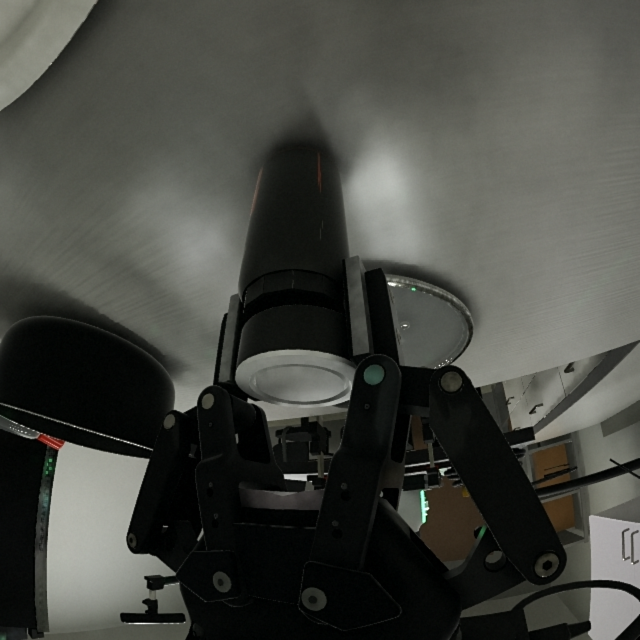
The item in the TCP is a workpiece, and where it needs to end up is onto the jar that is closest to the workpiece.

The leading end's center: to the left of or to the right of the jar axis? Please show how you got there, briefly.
Leading end at x=301, y=341, jar at x=294, y=320
Gap along the axis ≈ 5.3 mm
Pushed straight on, it lands at x=302, y=327
Its miss has a component of 7.4 px to the right
Scale that way ≈ 2.92 px/mm
Offset = 7.4 / 2.92 = 2.5 mm
Answer: right

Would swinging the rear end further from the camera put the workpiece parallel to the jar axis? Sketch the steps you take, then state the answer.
Leading end at x=301, y=341
10 mm back along its center line: x=300, y=367
If it were straight, that would be at x=301, y=368
The difference has a component of 0.7 px nearer to the camera
At about 1.18 px/mm, that's 0.7 / 1.18 = 0.6 mm
Its rear end leans asin(0.6 / 10) = 3° that way, so its leading end points further from the camera
Answer: yes

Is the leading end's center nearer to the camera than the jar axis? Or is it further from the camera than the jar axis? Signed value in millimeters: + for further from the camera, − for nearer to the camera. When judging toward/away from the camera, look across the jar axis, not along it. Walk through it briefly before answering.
Leading end at x=301, y=341, jar at x=294, y=320
Gap along the axis ≈ 5.3 mm
Pushed straight on, it lands at x=302, y=327
Its miss has a component of 7.5 px further from the camera
Scale that way ≈ 1.48 px/mm
Offset = 7.5 / 1.48 = 5.1 mm
Answer: 5.1
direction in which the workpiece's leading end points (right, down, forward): [0.01, -0.82, 0.57]
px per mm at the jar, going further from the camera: 1.5
